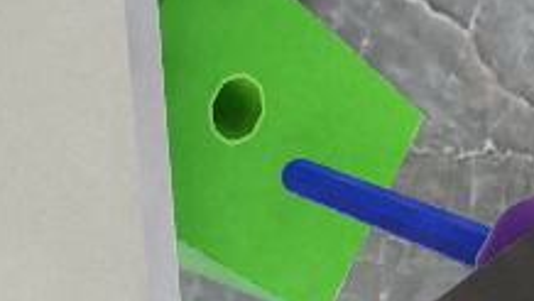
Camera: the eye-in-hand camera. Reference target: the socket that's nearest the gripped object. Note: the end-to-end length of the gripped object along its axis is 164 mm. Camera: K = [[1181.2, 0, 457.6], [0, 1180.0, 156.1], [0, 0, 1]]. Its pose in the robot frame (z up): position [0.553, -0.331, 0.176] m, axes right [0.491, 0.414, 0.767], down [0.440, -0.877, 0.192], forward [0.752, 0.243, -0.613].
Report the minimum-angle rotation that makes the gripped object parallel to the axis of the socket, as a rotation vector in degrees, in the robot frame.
[-5, 7, 0]
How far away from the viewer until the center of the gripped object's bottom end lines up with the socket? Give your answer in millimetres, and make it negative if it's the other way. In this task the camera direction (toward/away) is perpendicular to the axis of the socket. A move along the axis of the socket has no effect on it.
7.9
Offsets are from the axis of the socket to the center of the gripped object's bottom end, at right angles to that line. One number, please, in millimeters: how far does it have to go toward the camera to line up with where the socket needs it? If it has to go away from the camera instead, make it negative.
-7.9 mm
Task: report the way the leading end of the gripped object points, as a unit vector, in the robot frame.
[0.12, 0.08, -0.99]
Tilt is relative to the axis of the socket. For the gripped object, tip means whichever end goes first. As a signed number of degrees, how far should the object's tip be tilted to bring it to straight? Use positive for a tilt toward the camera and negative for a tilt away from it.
+8°
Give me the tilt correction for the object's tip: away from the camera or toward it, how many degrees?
Toward the camera, 8°
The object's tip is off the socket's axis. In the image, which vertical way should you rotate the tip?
Down
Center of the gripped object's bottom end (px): (289, 172)
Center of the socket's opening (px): (237, 109)
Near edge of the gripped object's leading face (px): (276, 169)
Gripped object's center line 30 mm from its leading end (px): (433, 229)
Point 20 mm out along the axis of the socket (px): (329, 132)
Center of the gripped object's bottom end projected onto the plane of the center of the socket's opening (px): (185, 142)
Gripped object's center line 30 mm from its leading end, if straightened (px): (459, 222)
